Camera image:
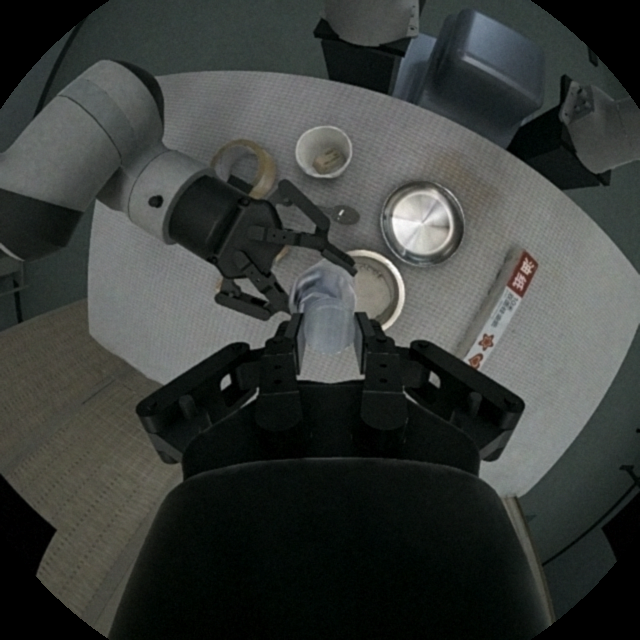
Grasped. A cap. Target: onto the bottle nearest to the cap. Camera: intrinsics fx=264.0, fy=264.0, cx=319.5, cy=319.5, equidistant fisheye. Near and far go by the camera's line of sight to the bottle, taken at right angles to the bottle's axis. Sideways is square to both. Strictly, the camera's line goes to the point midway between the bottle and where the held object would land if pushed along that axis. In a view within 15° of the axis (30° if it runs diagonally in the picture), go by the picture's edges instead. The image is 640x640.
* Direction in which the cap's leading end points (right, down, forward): [0.02, -0.36, 0.93]
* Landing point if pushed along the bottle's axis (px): [330, 316]
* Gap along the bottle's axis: 11.2 mm
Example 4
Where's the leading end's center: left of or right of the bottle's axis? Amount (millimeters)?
Right, 10.0 mm
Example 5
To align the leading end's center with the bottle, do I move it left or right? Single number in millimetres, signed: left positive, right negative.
10.0
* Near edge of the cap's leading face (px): [338, 299]
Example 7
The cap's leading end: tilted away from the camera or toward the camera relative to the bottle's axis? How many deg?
0°
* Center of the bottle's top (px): [315, 314]
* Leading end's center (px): [329, 321]
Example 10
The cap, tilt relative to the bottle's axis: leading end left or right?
Left
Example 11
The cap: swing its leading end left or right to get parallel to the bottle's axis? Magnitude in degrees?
Right, 7°
